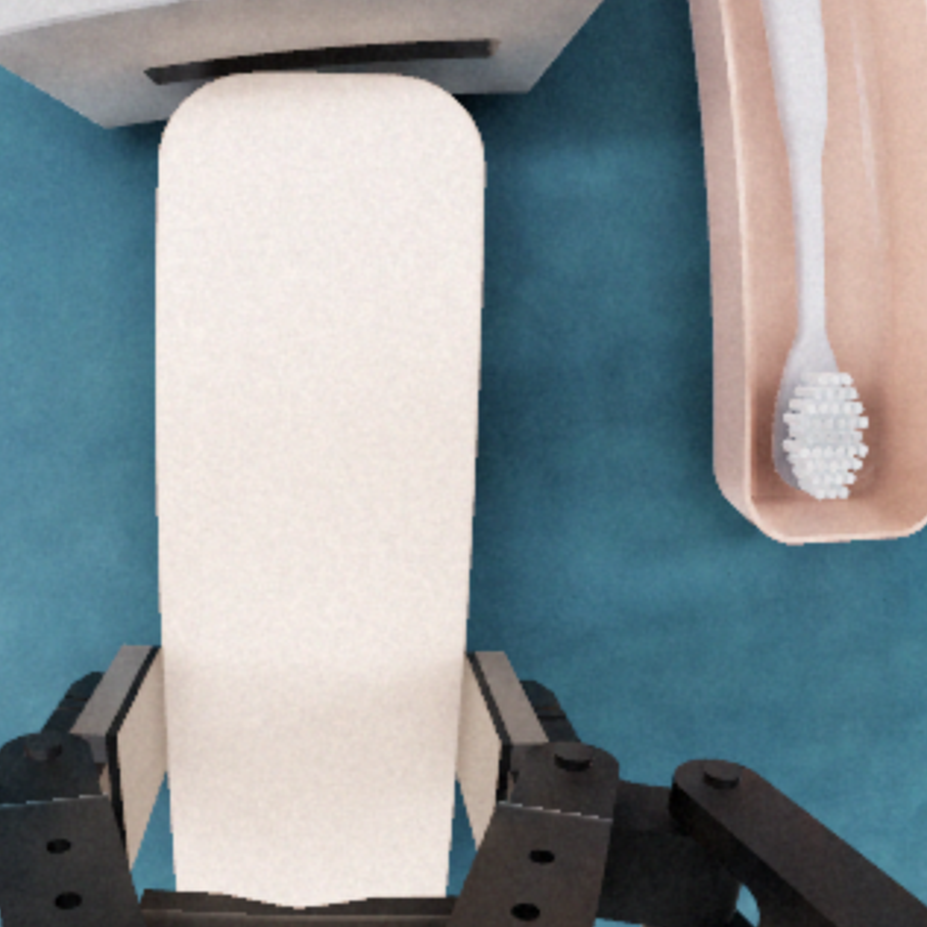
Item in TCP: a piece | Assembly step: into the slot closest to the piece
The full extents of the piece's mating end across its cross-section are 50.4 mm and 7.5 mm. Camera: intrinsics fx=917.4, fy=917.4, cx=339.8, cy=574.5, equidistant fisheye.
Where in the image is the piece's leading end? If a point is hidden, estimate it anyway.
(322, 77)

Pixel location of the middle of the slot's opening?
(322, 57)

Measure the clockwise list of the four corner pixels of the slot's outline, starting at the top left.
(141, 69), (503, 38), (492, 57), (157, 85)

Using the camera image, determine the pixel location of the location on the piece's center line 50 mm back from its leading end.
(317, 386)

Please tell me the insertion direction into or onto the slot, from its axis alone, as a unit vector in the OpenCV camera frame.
[-0.08, -0.95, -0.29]

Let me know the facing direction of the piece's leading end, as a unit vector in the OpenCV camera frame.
[0.02, -0.96, -0.26]

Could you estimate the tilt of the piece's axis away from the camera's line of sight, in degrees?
74°

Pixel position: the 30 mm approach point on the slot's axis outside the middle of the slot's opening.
(337, 243)

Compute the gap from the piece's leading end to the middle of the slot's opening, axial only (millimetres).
2.5 mm

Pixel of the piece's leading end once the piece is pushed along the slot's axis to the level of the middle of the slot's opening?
(321, 62)

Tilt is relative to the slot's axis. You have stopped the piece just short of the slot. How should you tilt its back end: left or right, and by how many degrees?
Right, 5°

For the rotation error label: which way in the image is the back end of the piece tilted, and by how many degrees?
Left, 5°

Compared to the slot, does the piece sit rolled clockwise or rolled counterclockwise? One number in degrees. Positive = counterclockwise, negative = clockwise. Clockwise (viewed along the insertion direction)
-2

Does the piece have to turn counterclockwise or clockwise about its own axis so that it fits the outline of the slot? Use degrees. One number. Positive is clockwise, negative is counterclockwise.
-2
